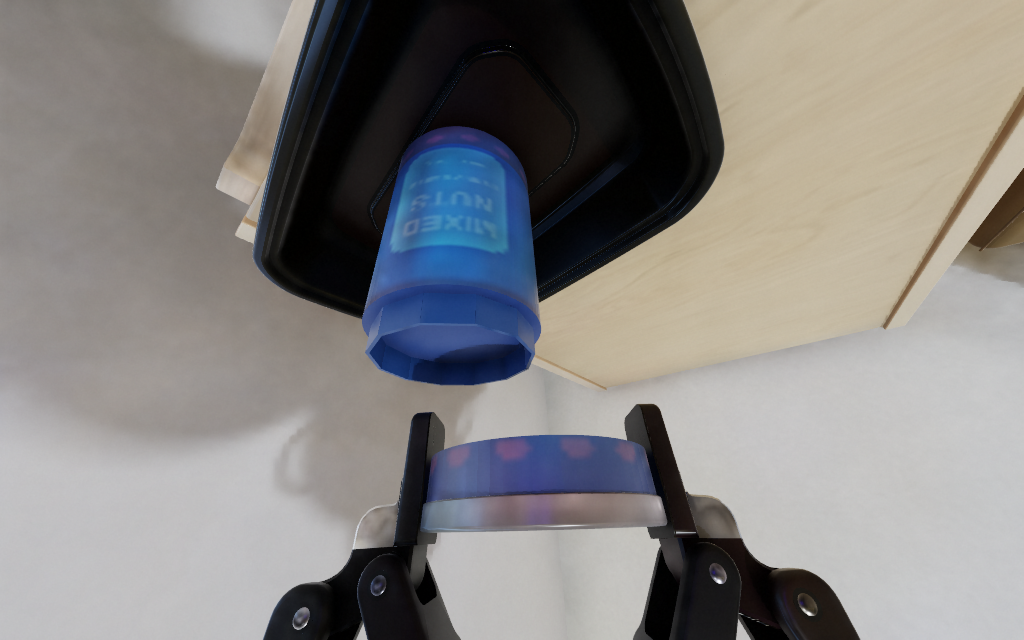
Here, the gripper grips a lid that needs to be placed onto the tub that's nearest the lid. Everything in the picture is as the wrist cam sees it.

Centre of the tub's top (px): (454, 362)
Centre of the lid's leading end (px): (536, 460)
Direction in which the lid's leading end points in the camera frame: [-0.02, -0.82, 0.57]
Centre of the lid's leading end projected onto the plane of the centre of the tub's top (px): (529, 361)

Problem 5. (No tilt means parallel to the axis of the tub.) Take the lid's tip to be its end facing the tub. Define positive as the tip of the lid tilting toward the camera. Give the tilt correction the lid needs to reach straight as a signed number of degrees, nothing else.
5

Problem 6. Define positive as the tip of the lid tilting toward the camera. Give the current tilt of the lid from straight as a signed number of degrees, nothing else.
-5

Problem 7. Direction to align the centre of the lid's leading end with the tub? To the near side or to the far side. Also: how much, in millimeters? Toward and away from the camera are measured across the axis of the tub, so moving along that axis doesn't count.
Near side, 1.0 mm

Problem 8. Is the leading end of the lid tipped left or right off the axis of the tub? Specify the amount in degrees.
Right, 1°
